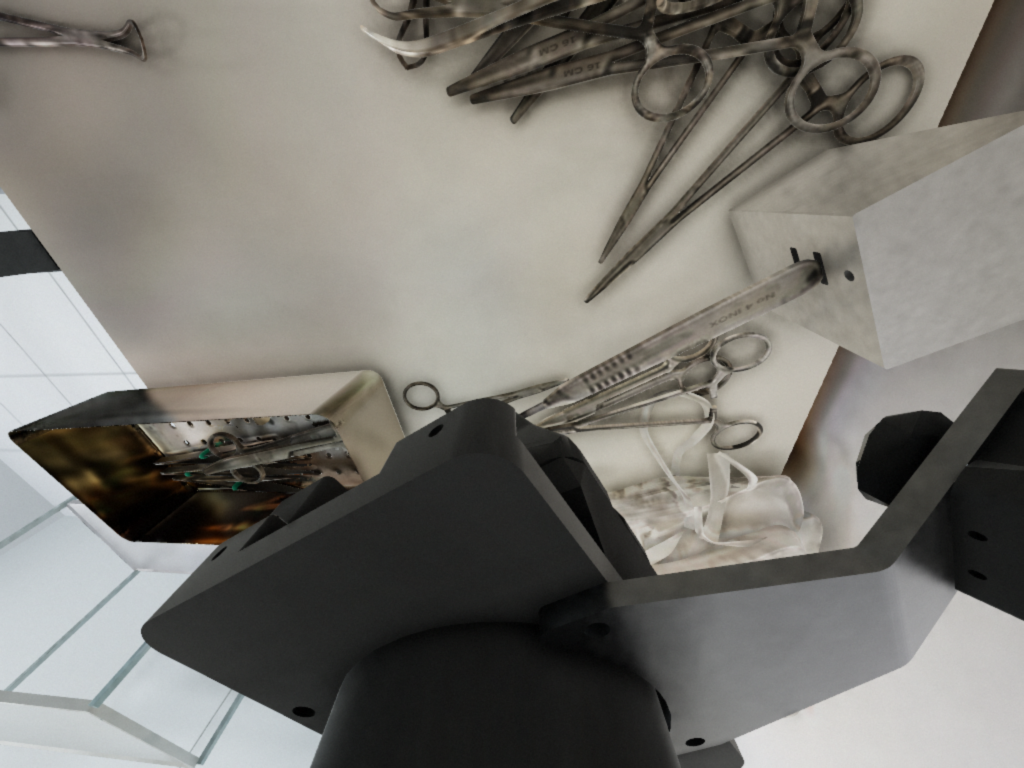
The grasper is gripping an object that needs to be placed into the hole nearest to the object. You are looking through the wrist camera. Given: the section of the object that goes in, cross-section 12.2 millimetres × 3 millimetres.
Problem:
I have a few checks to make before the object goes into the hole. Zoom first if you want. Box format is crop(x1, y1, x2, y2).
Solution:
crop(700, 200, 880, 380)
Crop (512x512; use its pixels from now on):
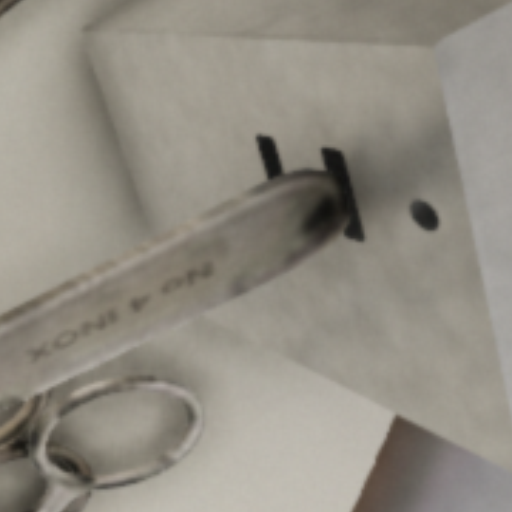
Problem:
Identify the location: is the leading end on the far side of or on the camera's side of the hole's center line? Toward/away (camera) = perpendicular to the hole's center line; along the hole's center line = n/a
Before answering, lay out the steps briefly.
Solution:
Leading end at (340, 195), hole at (343, 195)
Gap along the axis ≈ 1.2 mm
Pushed straight in, it lands at (352, 190)
Its miss has a component of 10.6 px towards the camera
Scale that way ≈ 4.72 px/mm
Offset = 10.6 / 4.72 = 2.2 mm
Answer: Camera's side
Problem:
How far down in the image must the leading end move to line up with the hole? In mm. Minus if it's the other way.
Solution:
0.1
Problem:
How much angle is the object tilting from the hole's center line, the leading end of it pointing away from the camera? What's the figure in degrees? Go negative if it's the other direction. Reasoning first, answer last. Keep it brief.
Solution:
If it were straight, the object would be seen about 66° from end-on
It's seen about 61° from end-on
Its back end leans 66 - 61 = 5° towards the camera, so its leading end points away from the camera
Answer: 5
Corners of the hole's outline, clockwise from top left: (319, 146), (342, 150), (366, 244), (343, 237)
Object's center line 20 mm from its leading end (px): (167, 281)
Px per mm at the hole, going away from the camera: 4.6
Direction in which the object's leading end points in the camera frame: [0.85, -0.45, -0.29]
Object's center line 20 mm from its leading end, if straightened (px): (161, 284)
